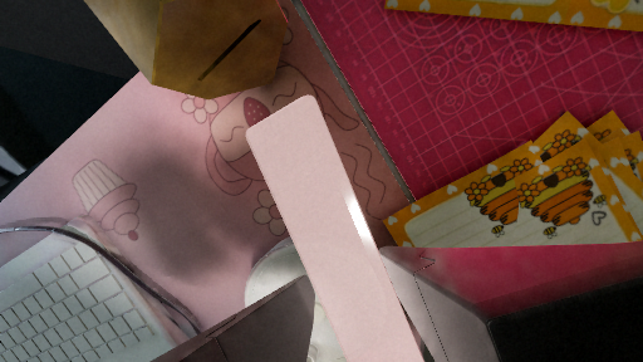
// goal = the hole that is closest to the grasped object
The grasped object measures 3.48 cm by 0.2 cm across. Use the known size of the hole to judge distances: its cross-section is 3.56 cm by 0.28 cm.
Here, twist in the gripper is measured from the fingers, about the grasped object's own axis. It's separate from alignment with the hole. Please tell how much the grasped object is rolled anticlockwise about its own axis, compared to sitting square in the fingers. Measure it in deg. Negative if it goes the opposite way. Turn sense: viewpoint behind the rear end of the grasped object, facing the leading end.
+16
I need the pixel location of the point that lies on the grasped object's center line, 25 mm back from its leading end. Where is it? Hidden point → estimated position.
(300, 171)
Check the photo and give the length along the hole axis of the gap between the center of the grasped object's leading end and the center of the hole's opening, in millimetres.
32.5
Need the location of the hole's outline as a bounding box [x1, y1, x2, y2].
[198, 20, 261, 79]
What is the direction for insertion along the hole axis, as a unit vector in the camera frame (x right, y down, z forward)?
[-0.59, -0.80, -0.10]
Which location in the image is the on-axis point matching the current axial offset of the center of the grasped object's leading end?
(277, 116)
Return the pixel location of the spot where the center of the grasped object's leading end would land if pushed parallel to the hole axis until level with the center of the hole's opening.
(222, 42)
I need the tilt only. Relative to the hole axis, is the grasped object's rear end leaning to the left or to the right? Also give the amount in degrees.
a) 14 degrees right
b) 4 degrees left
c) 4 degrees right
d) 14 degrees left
d
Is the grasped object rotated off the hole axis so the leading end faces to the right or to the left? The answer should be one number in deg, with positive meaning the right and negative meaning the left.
+14
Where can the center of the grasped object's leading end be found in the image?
(275, 113)
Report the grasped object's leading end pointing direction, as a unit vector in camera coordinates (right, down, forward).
[-0.39, -0.92, -0.09]
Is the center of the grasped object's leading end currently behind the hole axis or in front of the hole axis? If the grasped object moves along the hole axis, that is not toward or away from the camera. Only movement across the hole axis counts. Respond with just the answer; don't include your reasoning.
in front
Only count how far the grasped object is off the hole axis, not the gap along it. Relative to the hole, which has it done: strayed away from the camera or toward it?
toward
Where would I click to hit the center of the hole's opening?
(228, 51)
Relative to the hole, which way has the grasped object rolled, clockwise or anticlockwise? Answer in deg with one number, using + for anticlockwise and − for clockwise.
+12
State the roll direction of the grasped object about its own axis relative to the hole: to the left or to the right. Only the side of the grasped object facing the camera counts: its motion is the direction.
left
